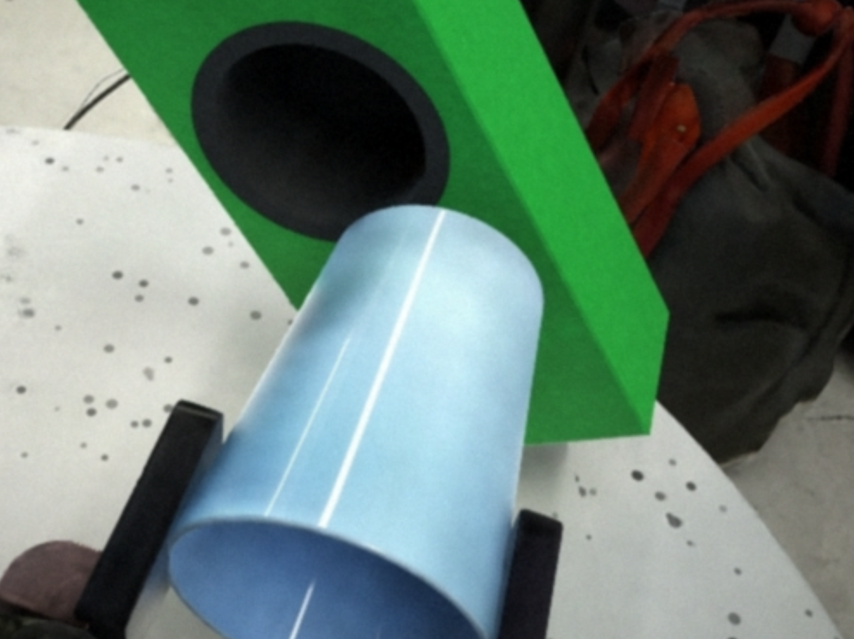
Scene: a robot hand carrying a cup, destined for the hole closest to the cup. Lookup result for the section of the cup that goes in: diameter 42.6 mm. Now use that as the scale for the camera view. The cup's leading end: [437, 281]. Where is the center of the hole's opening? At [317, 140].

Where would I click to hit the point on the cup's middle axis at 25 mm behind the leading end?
[400, 390]
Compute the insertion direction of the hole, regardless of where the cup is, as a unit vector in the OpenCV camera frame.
[0.31, -0.66, 0.68]
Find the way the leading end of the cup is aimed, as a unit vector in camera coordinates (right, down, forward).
[0.30, -0.70, 0.65]
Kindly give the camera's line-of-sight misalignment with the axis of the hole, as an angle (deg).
42
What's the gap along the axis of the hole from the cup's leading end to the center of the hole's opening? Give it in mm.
27 mm
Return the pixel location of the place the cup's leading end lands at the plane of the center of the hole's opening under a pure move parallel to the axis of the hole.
[472, 186]
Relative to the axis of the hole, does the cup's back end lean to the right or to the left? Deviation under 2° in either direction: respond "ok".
ok
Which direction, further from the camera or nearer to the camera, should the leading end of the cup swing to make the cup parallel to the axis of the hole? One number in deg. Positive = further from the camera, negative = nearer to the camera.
+2
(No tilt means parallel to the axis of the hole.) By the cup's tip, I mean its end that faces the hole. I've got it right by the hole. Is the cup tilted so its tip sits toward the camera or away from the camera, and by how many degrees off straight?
Tip toward the camera, 2°
